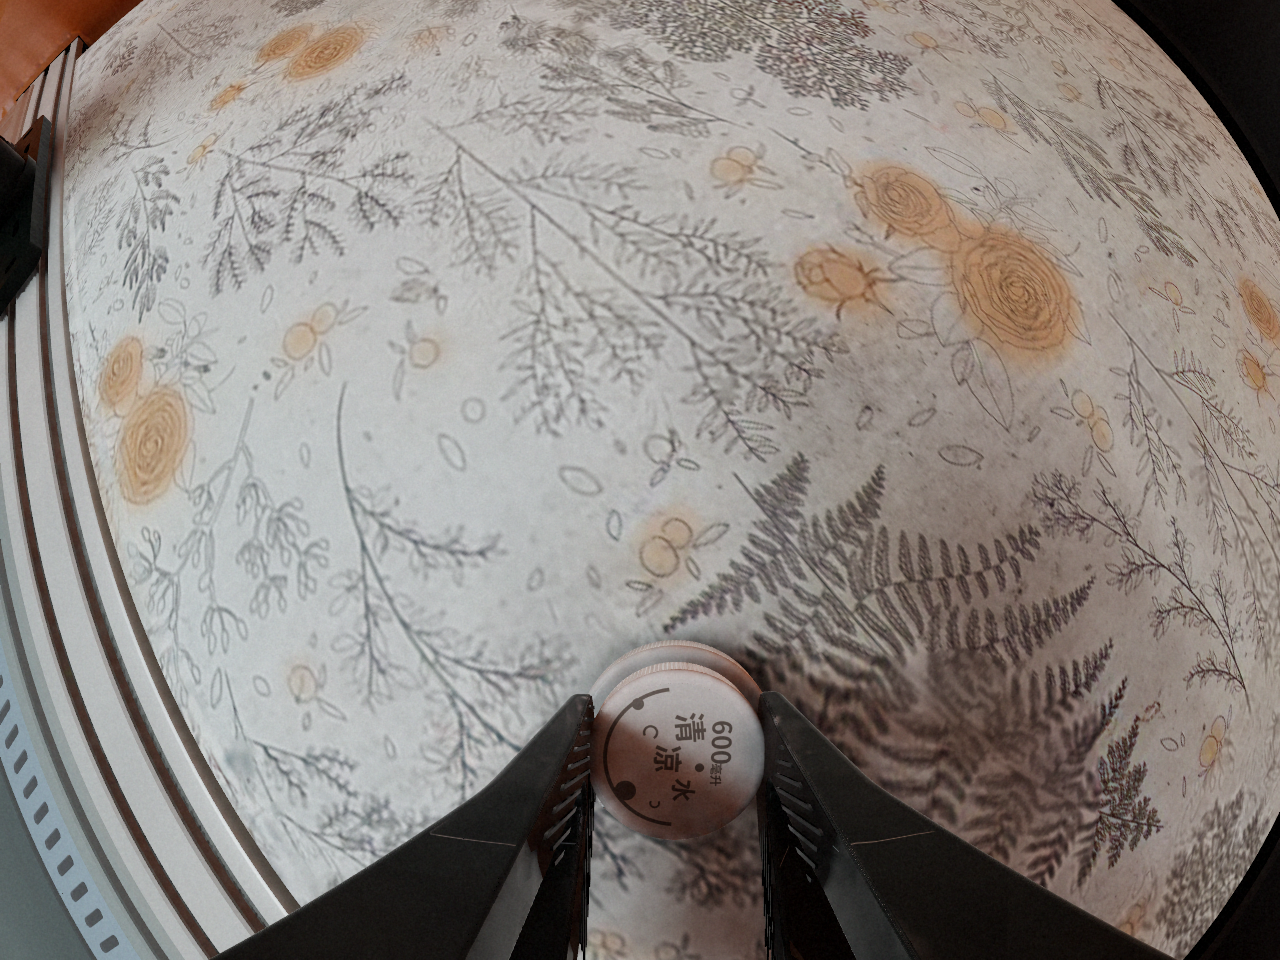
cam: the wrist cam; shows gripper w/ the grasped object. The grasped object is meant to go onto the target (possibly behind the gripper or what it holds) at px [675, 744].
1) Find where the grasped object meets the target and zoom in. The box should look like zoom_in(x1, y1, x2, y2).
zoom_in(480, 480, 900, 900)
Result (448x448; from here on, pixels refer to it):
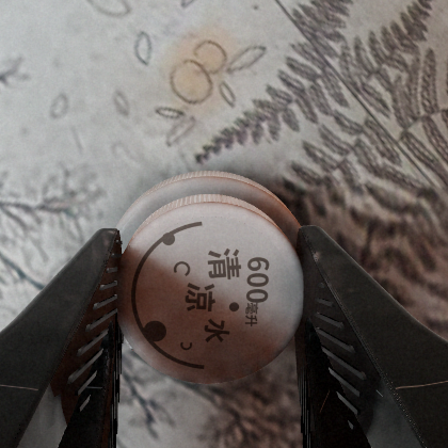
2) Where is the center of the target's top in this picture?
[208, 282]
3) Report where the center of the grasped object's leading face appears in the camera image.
[208, 278]
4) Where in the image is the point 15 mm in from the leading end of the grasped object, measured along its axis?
[209, 296]
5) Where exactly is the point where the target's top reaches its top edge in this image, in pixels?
[208, 176]
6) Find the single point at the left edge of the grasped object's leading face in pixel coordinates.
[121, 277]
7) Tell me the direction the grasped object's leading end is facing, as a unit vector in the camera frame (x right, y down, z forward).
[0.04, 0.26, 0.96]
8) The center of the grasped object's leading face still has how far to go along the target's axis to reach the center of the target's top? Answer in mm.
Unclear from nearly end-on: roughly 2 to 15 mm. A side view would settle it.
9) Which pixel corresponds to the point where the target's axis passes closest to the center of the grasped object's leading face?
[208, 289]
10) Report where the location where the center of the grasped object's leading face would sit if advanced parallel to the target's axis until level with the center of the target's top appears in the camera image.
[207, 272]
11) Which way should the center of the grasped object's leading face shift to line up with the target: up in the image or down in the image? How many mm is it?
Down, 2 mm
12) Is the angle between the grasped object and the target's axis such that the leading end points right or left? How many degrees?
Left, 1 degree
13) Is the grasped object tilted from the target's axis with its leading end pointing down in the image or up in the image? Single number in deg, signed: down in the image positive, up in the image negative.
2
